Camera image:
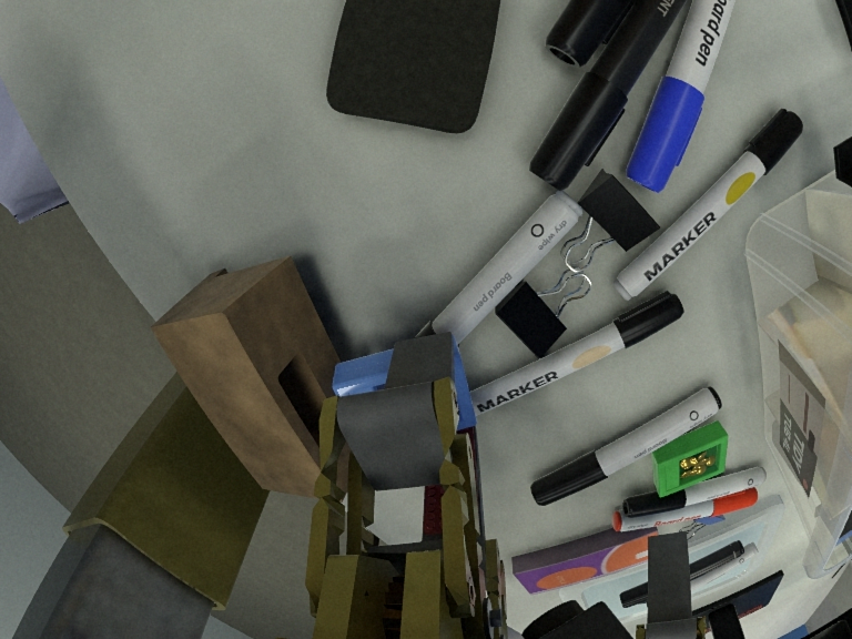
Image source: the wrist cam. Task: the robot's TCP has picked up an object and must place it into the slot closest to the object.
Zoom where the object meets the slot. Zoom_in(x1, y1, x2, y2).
zoom_in(260, 240, 560, 540)
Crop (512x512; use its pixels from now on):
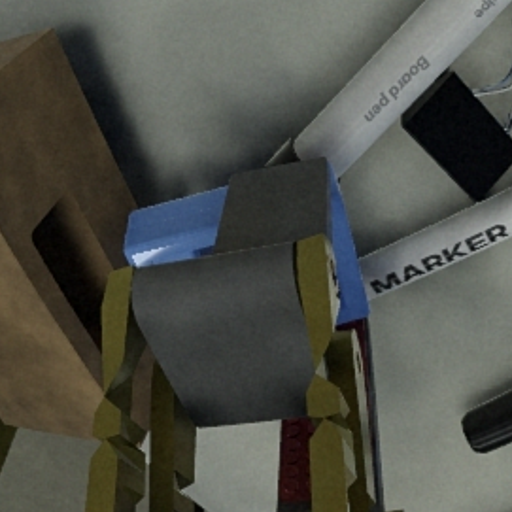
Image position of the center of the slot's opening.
(89, 281)
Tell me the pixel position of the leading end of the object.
(153, 290)
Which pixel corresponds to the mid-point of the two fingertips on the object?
(305, 261)
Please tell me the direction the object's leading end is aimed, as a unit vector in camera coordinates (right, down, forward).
[-0.96, 0.26, 0.03]
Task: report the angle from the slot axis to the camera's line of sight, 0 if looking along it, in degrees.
50 degrees
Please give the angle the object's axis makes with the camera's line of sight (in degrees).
75 degrees
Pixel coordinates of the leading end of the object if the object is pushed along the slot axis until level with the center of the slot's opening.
(133, 290)
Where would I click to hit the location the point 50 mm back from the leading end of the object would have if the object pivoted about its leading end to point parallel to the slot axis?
(330, 287)
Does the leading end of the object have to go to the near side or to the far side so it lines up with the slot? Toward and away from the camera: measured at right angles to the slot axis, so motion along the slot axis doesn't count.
Near side
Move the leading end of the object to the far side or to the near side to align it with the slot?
Near side
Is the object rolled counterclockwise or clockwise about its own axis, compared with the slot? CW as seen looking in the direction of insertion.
Counterclockwise
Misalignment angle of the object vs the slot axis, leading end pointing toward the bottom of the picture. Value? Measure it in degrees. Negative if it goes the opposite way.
13
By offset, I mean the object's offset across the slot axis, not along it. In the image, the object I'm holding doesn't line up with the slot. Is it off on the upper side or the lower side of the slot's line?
lower
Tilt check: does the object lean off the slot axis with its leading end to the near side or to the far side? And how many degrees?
Near side, 19 degrees
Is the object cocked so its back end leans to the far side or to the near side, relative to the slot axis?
Far side
